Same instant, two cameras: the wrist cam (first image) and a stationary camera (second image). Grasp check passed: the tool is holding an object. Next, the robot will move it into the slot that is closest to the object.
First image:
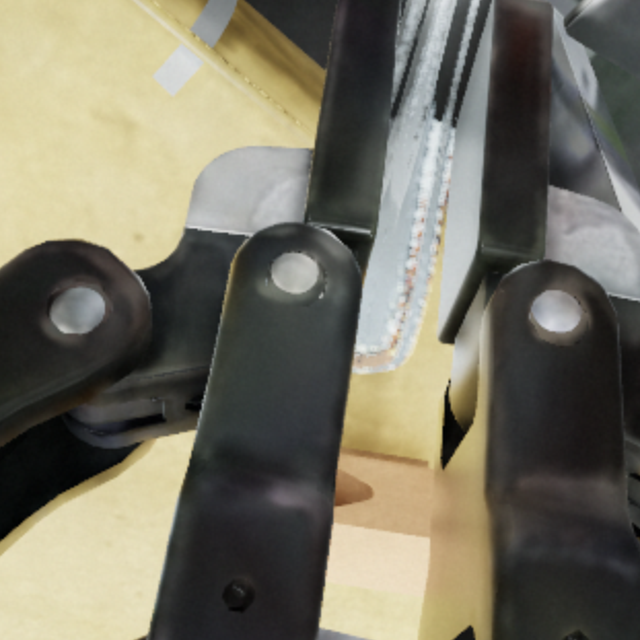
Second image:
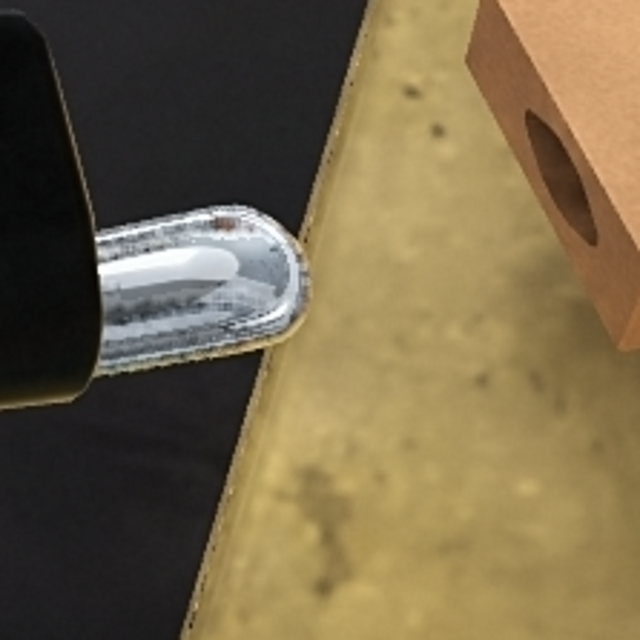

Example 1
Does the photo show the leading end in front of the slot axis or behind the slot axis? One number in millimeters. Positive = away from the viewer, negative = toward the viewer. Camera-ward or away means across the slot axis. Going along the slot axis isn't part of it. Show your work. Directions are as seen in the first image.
The first image: leading end at (347, 368), slot at (320, 485)
The second image: leading end at (307, 261), slot at (560, 176)
Let g be the gap along the axis, d the offset away from the first image's camera, and s the offset to the right in the first image
s ≈ -1.2 mm
In the first image it looks 21.0 mm out along the axis: 0.47 g + 0.88 d + 0.01 s = 21.0
In the second image it looks 31.2 mm out along the axis: 0.91 g + 0.36 d + 0.2 s = 31.2
Solving: g = 31.8 mm, d = 6.9 mm
So: +6.9
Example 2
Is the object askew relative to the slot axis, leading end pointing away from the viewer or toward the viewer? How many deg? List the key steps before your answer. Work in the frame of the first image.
Leading end at (347, 368)
50 mm back along its center line: (400, 173)
If it were straight, that would be at (400, 172)
The difference has a component of 1.4 px toward the viewer
At about 4.86 px/mm, that's 1.4 / 4.86 = 0.3 mm
Its rear end leans asin(0.3 / 50) = 0° that way
So: 0°
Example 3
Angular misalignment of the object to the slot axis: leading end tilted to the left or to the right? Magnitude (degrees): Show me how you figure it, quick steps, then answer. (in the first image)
Leading end at (347, 368)
50 mm back along its center line: (400, 173)
If it were straight, that would be at (400, 172)
The difference has a component of 0.2 px to the left
At about 7.06 px/mm, that's 0.2 / 7.06 = 0.0 mm
Its rear end leans asin(0.0 / 50) = 0° that way
So: 0°
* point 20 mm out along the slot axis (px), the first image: (335, 434)
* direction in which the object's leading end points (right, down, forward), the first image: [-0.15, 0.63, 0.76]
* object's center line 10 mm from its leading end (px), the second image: (228, 277)
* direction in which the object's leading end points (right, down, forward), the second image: [0.95, -0.17, 0.25]
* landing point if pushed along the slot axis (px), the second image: (549, 214)
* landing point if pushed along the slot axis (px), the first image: (323, 454)
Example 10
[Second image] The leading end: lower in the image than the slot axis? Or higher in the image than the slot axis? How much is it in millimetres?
4.3 mm lower
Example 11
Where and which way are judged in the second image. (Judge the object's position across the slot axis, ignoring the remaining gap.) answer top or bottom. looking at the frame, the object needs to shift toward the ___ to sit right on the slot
top
